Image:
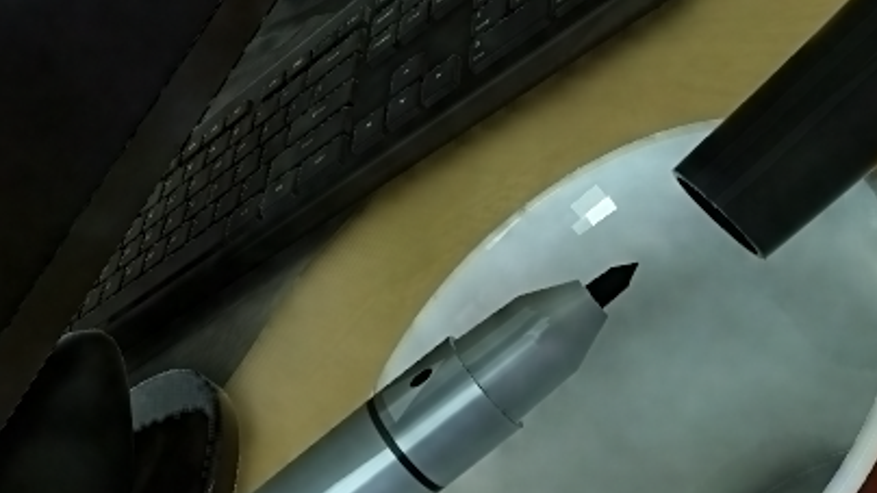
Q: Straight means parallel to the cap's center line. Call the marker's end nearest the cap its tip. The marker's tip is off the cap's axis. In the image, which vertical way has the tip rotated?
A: Down
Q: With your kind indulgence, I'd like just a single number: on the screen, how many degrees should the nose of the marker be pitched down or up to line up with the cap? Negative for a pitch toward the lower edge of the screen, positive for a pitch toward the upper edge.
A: +5°
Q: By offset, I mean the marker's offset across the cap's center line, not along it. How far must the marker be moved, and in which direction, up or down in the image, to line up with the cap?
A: 2 mm down
